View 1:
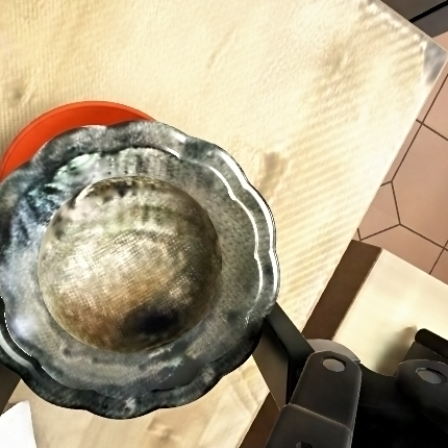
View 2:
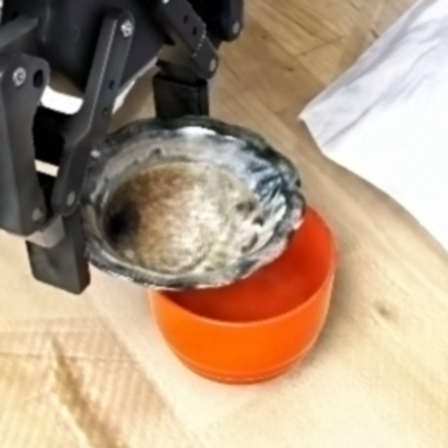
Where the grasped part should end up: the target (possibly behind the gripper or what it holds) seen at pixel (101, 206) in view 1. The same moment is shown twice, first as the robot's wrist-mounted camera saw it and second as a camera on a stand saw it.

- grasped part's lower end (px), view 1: (132, 254)
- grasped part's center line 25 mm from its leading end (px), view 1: (133, 273)
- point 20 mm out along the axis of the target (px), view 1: (98, 213)
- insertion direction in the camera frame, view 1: [-0.16, -0.16, 0.98]
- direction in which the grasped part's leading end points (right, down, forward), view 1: [-0.14, -0.14, 0.98]
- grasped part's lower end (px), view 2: (184, 249)
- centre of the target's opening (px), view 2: (239, 250)
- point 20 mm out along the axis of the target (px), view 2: (240, 214)
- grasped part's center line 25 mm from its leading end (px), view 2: (184, 202)
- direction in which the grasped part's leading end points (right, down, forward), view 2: [-0.03, 0.63, 0.78]
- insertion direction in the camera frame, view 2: [-0.01, 0.62, 0.79]
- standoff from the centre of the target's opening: 0.7 mm
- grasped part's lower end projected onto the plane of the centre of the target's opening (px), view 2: (184, 250)
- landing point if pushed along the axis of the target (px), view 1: (132, 254)

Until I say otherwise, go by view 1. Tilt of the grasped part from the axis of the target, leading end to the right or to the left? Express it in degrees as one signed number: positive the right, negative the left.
1

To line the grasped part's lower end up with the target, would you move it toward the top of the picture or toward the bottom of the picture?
up
